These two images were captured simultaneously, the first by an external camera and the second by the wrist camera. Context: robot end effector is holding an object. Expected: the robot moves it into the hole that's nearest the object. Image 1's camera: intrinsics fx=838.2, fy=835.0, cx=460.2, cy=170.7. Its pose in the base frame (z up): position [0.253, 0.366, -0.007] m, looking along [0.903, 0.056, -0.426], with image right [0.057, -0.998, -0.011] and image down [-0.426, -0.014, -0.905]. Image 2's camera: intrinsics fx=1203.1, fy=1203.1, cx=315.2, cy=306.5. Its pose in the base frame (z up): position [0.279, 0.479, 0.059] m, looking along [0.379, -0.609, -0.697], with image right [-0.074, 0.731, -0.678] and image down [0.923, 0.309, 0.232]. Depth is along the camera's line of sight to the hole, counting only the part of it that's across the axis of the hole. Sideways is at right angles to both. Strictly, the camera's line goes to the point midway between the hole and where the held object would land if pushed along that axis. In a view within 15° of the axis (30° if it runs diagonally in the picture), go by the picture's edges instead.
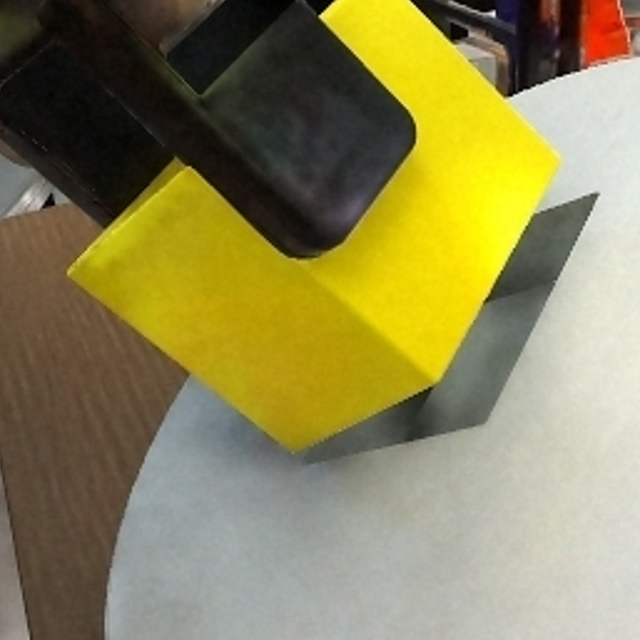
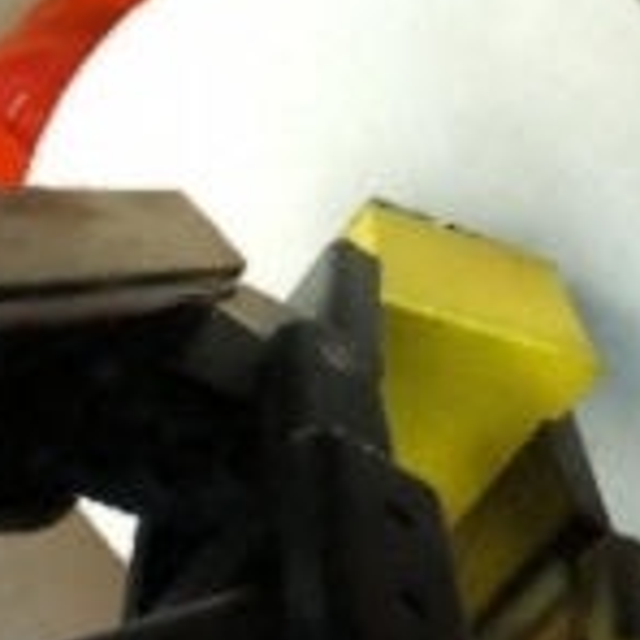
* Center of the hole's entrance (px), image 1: (456, 322)
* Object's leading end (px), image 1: (433, 301)
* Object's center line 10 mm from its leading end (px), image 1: (382, 254)
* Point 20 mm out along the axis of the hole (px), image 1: (376, 225)
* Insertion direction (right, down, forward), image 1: [0.53, 0.72, 0.44]
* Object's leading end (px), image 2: (378, 330)
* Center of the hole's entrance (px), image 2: (383, 330)
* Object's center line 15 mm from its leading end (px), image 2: (381, 372)
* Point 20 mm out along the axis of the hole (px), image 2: (364, 368)
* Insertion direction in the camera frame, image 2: [0.19, -0.25, 0.95]
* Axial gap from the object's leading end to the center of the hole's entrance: 6 mm
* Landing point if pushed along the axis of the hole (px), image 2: (384, 320)
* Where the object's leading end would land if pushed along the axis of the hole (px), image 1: (456, 330)
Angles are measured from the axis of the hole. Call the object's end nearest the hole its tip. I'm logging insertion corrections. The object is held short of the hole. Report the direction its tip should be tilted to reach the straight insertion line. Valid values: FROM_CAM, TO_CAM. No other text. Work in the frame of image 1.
FROM_CAM
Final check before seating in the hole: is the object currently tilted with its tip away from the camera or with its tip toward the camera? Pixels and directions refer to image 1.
It is tilted with its tip 10° toward the camera.
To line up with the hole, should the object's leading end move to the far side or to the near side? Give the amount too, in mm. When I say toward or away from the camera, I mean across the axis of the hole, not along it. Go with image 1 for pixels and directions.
Far side, 2 mm
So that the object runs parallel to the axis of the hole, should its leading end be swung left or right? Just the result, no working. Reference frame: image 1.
Left
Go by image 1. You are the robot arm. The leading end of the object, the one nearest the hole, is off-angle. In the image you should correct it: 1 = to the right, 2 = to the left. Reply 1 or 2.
2
